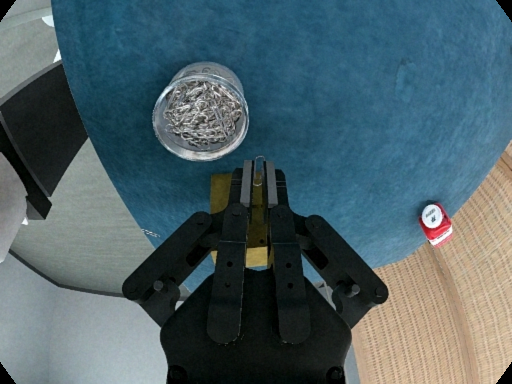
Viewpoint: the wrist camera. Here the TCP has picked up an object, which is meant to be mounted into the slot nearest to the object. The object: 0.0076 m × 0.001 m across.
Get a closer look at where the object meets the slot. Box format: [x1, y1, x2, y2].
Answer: [190, 130, 290, 230]
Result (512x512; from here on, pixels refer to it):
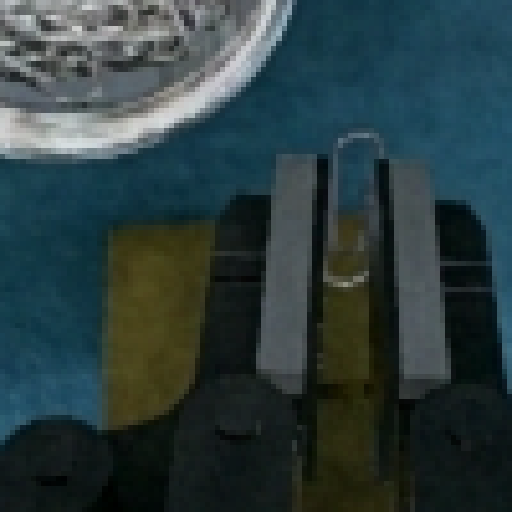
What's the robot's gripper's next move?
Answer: It's lined up and straight, so push it straight in.
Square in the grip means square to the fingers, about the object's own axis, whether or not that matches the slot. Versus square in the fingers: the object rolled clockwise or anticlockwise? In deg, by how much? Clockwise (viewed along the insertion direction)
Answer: Hard to tell from this view: somewhere between 19 degrees clockwise and 14 degrees anticlockwise. A closer look or another angle would help.
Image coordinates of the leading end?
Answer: [345, 284]
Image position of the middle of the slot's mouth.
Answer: [338, 390]
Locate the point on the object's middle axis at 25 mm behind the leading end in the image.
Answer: [353, 154]
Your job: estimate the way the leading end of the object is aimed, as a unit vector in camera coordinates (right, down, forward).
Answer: [-0.04, 0.65, 0.76]
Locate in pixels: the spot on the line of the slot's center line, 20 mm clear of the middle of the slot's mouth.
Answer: [344, 307]
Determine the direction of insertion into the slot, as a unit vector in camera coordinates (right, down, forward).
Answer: [-0.04, 0.67, 0.74]
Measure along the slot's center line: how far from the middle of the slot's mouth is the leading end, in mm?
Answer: 24.7 mm
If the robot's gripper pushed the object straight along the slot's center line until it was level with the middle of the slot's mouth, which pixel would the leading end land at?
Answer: [337, 389]
